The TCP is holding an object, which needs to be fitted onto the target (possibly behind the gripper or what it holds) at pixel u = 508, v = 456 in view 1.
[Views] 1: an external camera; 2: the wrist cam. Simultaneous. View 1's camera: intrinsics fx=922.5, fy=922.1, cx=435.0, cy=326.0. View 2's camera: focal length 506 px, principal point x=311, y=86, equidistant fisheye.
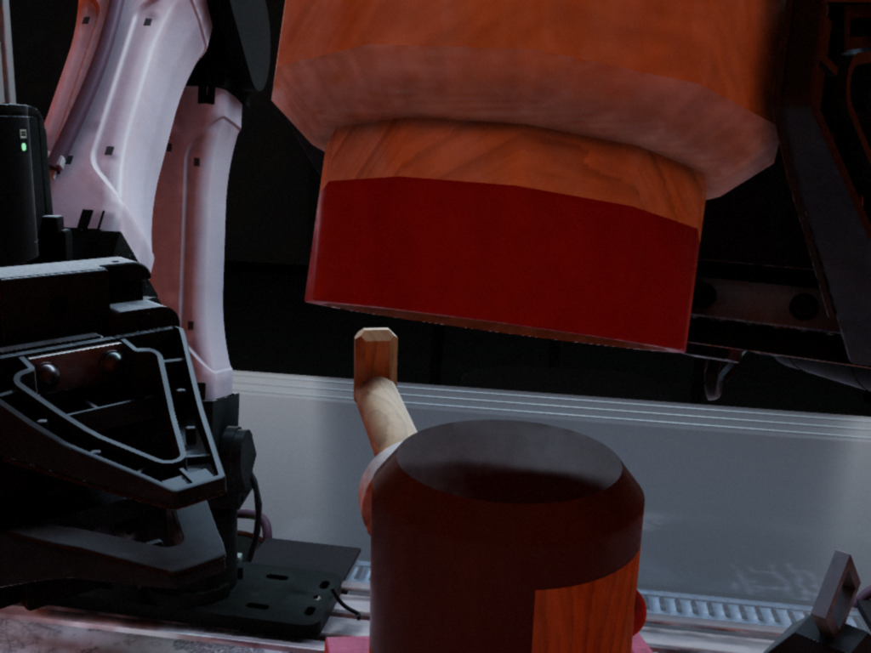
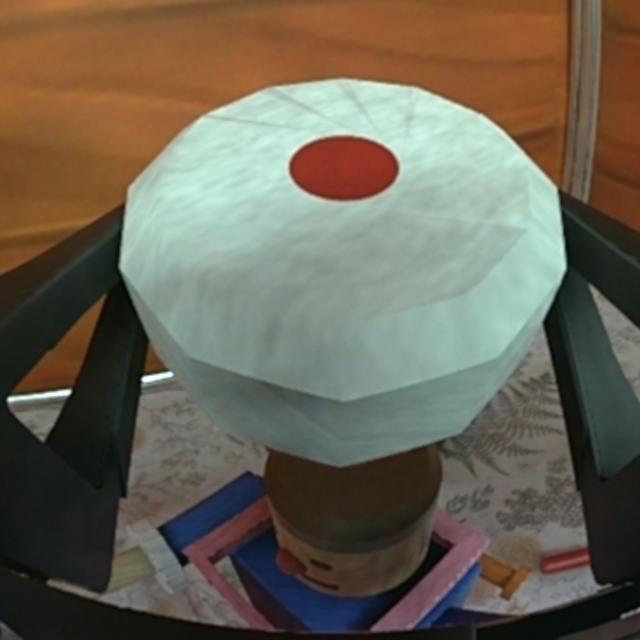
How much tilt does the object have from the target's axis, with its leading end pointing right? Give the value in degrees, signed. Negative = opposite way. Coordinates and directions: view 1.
-5
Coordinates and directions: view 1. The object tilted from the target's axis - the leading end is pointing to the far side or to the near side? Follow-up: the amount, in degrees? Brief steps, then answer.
If it were straight, the object would be seen about 77° from end-on
It's seen about 91° from end-on
Its top leans 91 - 77 = 14° to the far side, so its leading end points to the near side
=> near side, 14°
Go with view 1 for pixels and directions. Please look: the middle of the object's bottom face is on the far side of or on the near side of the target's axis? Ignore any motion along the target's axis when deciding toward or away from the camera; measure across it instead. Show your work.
View 1: leading end at x=493, y=327, target at x=508, y=456
View 2: leading end at x=339, y=361, target at x=352, y=458
Let g be the gap along the axis, d the offset away from view 1's camera, and s the offset to the right in view 1
s ≈ -3.5 mm
In view 1 it looks 19.1 mm out along the axis: 0.93 g + 0.36 d = 19.1
In view 2 it looks 24.5 mm out along the axis: 0.58 g - 0.72 d - 0.38 s = 24.5
Solving: g = 25.2 mm, d = -11.9 mm
=> near side
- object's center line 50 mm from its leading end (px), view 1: x=537, y=1
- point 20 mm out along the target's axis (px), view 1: x=514, y=342
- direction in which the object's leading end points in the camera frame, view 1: [-0.13, 0.99, -0.02]
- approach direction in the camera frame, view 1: [-0.03, 0.97, 0.23]
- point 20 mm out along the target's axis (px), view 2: x=351, y=410
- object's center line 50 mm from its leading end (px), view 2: x=343, y=211
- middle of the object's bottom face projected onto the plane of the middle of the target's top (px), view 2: x=342, y=425
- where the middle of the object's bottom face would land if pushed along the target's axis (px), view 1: x=485, y=483
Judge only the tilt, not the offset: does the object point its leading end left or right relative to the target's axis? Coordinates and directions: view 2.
left
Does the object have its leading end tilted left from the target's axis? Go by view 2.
yes
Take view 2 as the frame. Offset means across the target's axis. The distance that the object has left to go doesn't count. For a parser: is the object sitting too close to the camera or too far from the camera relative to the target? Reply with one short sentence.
It is too far from the camera.
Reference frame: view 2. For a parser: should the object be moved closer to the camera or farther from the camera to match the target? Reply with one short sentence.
It should be moved closer to the camera.
